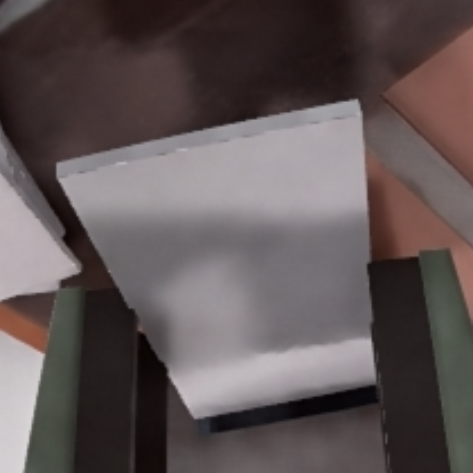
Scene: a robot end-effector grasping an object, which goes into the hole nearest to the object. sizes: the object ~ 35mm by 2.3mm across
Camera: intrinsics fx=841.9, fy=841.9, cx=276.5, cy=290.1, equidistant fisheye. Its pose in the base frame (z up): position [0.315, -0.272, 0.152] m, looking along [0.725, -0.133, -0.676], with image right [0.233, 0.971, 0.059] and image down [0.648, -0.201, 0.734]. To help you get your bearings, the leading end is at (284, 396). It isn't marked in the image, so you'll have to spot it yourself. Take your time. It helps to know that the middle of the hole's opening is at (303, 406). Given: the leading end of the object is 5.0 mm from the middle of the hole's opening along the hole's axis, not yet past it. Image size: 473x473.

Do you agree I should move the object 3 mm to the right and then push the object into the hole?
Not yet. Tilt the object's back end 2.3° to the left and 13.2° further from the camera, pivoting on its leading end. Turn it 3.1° clockwise, as seen from its back end. Then make that move, and guide it straight in.

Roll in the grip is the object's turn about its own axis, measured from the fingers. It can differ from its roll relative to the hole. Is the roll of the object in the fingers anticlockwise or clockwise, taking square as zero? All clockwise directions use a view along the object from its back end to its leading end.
anticlockwise

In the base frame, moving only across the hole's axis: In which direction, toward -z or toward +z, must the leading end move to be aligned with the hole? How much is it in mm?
0 mm

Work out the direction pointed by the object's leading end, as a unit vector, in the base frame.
[0.97, -0.09, -0.21]

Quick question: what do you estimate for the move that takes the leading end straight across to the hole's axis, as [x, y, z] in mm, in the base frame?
[0.0, 2.5, -0.4]

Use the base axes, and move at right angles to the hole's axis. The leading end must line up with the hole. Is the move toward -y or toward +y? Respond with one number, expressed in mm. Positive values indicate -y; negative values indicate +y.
-3

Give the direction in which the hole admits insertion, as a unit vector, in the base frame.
[1.00, 0.00, 0.00]

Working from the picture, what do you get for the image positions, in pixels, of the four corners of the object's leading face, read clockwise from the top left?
(193, 408), (374, 373), (376, 384), (195, 419)

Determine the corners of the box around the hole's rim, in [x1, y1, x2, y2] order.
[209, 378, 400, 433]

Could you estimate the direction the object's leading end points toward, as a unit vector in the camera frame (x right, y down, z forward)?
[0.12, 0.49, 0.86]

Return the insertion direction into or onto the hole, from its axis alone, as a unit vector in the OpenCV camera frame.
[0.23, 0.65, 0.72]

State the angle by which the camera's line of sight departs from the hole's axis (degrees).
35.5°

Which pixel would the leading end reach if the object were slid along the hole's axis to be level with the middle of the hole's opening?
(290, 411)
